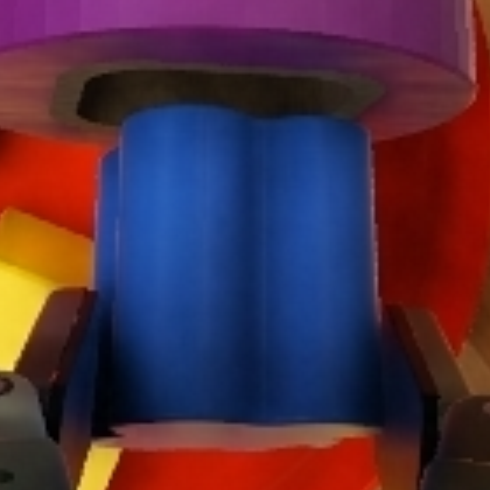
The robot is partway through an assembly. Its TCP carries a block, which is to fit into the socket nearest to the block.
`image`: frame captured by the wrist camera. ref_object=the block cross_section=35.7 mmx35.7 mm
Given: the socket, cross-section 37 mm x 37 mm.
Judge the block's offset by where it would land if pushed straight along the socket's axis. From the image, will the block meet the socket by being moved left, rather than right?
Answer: Yes
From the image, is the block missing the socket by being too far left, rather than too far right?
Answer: No
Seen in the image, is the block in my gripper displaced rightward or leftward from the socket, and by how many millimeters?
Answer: Rightward, 3 mm
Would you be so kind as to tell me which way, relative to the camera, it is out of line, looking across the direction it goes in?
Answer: Away from the camera
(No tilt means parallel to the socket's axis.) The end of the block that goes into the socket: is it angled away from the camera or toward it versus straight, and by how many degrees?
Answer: Away from the camera, 6.8°
